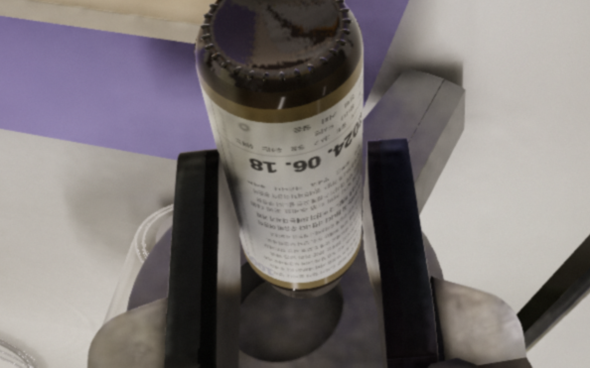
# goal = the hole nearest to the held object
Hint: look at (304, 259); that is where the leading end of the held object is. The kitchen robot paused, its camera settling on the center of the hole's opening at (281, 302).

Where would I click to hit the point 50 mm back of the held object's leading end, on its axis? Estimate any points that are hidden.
(286, 114)
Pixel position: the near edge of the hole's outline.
(300, 357)
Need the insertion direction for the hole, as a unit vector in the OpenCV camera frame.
[0.15, 0.58, 0.80]
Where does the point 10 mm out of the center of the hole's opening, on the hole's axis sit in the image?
(273, 281)
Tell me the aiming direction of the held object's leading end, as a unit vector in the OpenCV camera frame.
[0.05, 0.56, 0.82]
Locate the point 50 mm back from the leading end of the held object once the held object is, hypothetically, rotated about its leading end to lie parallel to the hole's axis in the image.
(257, 109)
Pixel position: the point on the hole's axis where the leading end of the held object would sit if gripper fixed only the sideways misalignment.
(272, 279)
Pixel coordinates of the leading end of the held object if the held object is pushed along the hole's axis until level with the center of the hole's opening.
(312, 283)
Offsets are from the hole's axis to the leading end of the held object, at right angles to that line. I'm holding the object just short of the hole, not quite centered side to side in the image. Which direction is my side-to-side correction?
Leftward.
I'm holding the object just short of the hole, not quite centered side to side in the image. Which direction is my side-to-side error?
Rightward.
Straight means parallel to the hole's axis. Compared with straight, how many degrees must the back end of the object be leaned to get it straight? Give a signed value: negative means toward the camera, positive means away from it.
+3°
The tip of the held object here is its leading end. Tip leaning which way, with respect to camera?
Away from the camera.
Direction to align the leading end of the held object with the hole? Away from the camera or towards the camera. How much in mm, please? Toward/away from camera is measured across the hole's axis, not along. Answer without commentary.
Towards, 2 mm
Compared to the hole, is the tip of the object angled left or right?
Left.
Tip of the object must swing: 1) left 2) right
2
